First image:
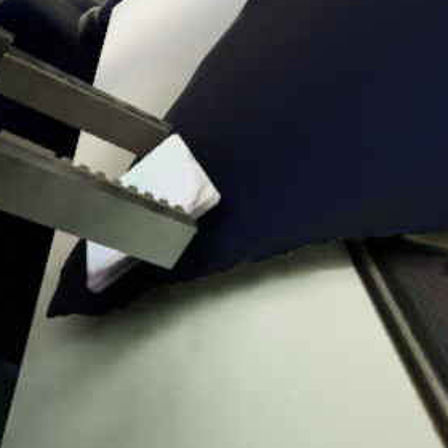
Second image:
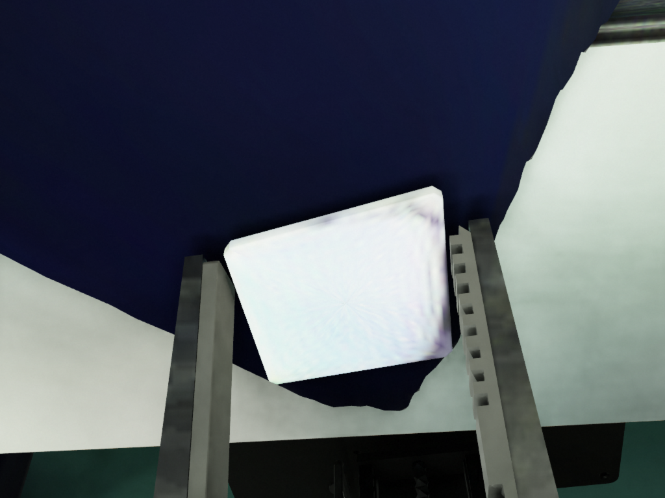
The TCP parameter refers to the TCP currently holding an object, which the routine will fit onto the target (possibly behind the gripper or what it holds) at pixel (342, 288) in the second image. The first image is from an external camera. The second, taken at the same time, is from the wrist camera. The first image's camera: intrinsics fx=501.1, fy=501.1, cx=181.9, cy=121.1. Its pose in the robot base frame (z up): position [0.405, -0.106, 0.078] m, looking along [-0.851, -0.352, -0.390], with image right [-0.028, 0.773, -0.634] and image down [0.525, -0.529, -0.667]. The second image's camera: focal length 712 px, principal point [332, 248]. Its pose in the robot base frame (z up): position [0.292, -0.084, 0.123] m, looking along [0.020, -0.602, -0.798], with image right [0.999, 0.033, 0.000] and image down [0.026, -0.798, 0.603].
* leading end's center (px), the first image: [147, 206]
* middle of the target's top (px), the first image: [149, 214]
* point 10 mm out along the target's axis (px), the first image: [125, 193]
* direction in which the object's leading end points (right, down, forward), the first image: [0.64, 0.66, 0.39]
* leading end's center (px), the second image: [346, 289]
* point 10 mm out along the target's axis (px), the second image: [343, 321]
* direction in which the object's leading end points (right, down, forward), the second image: [-0.01, -0.61, 0.80]
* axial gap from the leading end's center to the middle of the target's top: 3 mm
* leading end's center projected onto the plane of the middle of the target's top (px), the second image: [346, 280]
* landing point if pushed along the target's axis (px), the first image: [154, 212]
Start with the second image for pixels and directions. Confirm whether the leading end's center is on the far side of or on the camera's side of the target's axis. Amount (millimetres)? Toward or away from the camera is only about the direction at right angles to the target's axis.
camera's side, 2 mm
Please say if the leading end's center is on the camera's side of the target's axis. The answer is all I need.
yes
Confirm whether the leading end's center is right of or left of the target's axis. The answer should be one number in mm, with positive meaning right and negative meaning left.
1
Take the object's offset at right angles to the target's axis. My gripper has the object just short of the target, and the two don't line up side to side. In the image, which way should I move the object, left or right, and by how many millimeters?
Left, 1 mm
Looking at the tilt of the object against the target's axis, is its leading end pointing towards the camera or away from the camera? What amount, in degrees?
0 degrees
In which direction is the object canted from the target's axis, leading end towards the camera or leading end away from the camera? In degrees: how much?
0 degrees
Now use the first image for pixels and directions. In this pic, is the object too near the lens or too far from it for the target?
Too near
